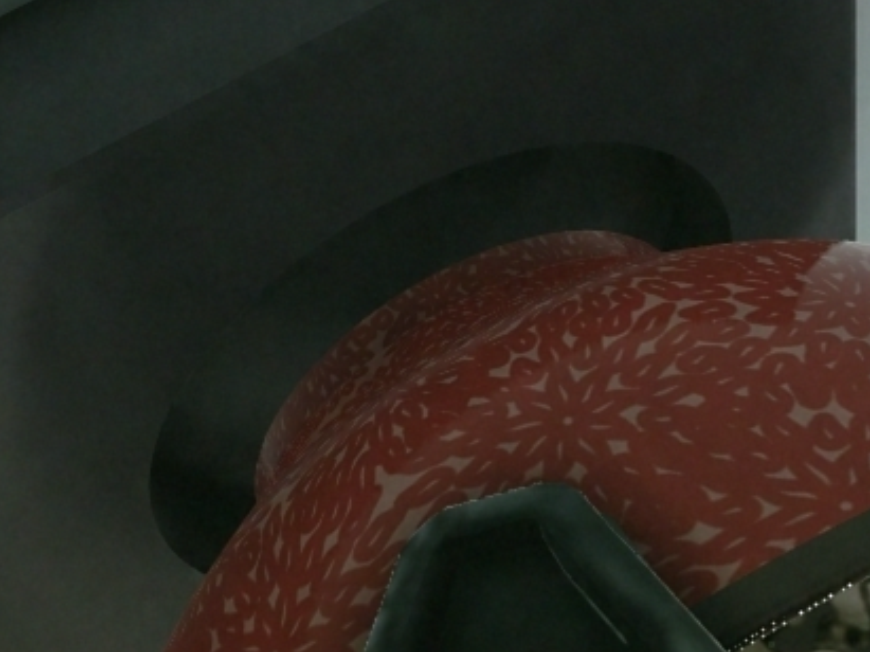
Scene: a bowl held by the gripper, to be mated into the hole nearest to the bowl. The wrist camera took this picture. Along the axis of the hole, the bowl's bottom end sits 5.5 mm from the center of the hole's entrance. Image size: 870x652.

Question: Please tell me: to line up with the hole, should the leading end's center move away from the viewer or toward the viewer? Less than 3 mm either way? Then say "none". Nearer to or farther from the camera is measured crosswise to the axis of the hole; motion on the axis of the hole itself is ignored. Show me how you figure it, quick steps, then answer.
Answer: Leading end at [477, 402], hole at [460, 385]
Gap along the axis ≈ 5.5 mm
Pushed straight in, it lands at [455, 366]
Its miss has a component of 19.6 px toward the viewer
Scale that way ≈ 4.54 px/mm
Offset = 19.6 / 4.54 = 4.3 mm
Final answer: Away
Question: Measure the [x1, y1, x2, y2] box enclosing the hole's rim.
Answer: [151, 143, 730, 588]
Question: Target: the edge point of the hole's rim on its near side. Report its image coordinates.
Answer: [358, 218]
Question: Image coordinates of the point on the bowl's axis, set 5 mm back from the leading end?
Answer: [498, 436]
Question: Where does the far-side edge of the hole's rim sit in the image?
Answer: [534, 505]
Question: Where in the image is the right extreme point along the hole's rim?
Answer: [729, 218]
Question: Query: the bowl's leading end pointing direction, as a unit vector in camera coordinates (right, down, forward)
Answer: [-0.47, -0.66, 0.58]
